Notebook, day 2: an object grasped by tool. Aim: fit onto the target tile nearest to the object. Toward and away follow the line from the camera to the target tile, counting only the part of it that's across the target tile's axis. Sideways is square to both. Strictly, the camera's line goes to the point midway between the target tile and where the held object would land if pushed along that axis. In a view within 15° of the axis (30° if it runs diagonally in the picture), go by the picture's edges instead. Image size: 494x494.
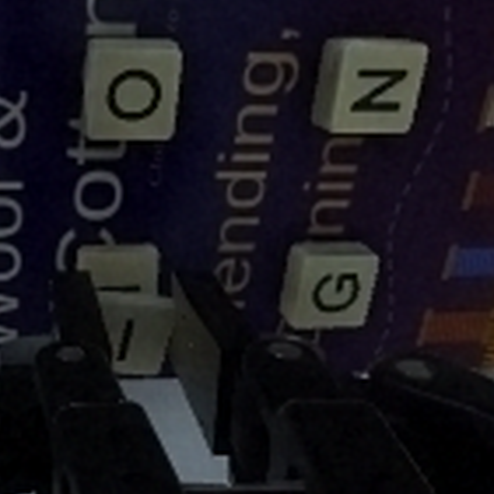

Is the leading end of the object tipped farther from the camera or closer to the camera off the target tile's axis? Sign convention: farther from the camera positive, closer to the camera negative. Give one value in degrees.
-5

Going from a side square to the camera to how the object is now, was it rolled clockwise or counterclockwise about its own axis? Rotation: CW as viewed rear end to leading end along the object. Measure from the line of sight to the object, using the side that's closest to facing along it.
Clockwise

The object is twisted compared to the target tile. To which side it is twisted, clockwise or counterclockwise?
Clockwise

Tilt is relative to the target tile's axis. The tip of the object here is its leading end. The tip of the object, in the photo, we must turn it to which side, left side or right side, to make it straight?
left

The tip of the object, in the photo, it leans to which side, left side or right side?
right

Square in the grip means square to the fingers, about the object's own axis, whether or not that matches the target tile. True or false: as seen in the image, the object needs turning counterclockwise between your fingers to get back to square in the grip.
True

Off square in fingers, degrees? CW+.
+7°

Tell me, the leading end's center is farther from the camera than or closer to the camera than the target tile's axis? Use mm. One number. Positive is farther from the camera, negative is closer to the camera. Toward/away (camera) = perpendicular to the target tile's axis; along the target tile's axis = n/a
0.4

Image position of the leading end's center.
[122, 328]

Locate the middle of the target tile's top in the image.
[118, 288]

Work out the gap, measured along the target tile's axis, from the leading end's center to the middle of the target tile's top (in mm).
16.5 mm

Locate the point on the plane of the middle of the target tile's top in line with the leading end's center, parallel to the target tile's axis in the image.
[106, 296]
